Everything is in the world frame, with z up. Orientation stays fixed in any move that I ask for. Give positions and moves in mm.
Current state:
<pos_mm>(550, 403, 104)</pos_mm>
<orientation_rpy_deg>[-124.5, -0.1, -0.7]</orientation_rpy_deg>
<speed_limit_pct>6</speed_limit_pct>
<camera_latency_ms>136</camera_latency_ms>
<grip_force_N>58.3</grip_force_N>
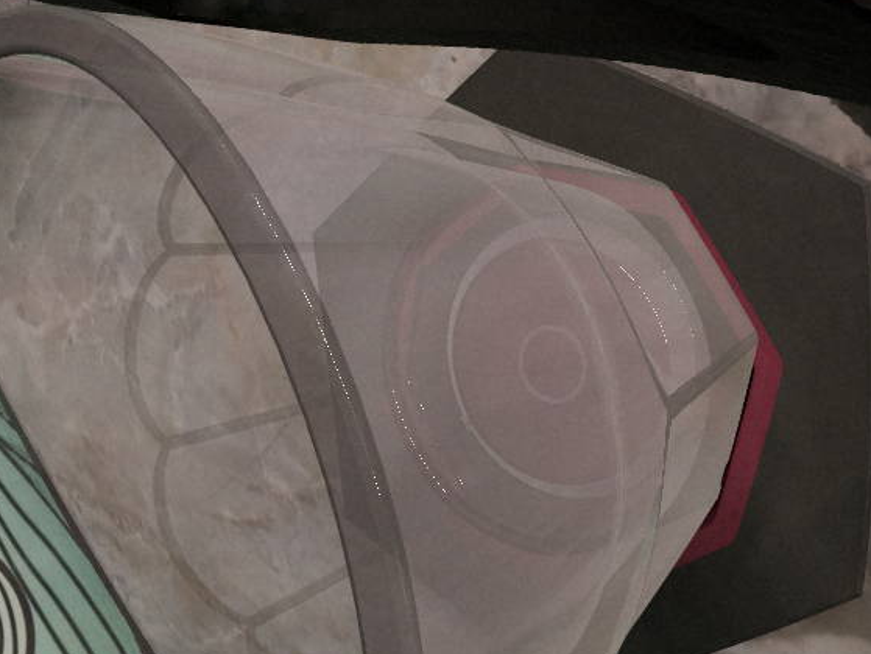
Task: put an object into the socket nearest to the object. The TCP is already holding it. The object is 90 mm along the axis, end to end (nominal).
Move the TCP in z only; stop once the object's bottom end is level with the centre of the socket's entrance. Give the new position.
(550, 403, 97)
